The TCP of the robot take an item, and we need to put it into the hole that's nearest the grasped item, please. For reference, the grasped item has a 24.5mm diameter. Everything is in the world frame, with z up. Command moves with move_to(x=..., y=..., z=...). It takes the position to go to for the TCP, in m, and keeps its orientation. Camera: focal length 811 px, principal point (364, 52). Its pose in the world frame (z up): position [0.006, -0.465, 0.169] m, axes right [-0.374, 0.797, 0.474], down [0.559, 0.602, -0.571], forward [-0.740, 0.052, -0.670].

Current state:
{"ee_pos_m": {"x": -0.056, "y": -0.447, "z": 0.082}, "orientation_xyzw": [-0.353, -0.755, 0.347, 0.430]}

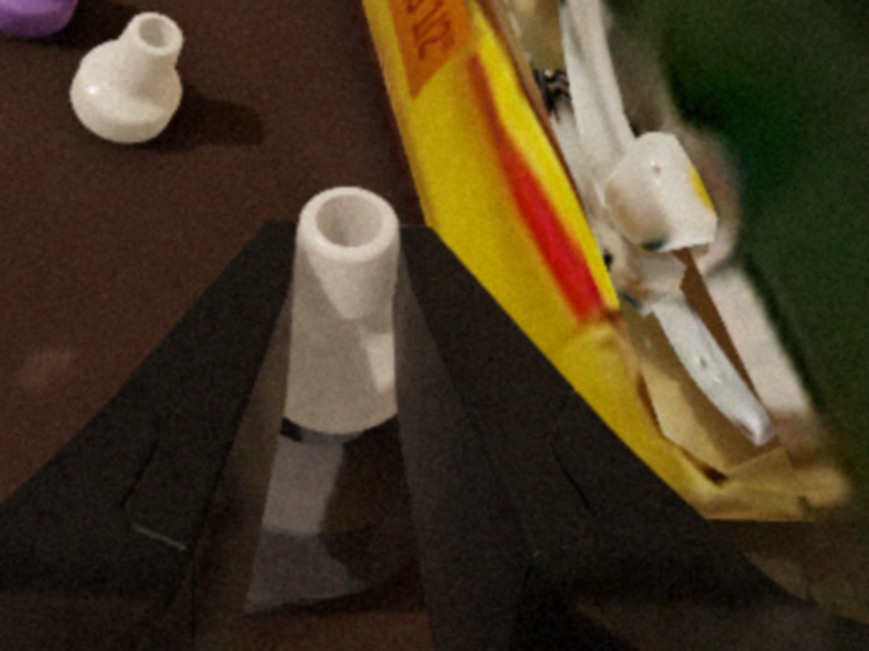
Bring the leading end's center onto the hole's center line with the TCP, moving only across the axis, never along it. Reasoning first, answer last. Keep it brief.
Now at {"x": -0.056, "y": -0.447, "z": 0.082}
Move by {"x": -0.008, "y": -0.004, "z": -0.002}
x: -0.056 - 0.008 = -0.064
y: -0.447 - 0.004 = -0.451
z: 0.082 - 0.002 = 0.080
Final answer: move_to(x=-0.064, y=-0.451, z=0.080)

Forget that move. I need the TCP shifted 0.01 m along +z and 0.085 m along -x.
move_to(x=-0.141, y=-0.447, z=0.092)
